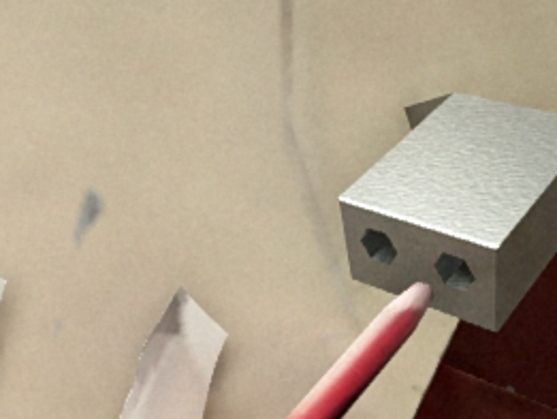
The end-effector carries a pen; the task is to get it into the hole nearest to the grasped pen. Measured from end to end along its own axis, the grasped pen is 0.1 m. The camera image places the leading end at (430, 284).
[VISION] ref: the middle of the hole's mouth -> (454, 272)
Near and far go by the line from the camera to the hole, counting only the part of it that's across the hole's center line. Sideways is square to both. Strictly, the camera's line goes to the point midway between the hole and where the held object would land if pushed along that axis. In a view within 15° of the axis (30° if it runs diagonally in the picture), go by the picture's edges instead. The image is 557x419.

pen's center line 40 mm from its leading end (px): (330, 400)
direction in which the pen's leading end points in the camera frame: [0.56, -0.59, 0.58]
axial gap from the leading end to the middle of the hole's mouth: 2 mm
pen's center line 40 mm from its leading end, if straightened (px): (329, 400)
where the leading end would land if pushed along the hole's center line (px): (434, 279)
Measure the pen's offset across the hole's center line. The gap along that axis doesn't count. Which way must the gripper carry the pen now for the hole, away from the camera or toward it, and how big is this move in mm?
Toward the camera, 7 mm.
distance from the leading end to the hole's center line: 7 mm
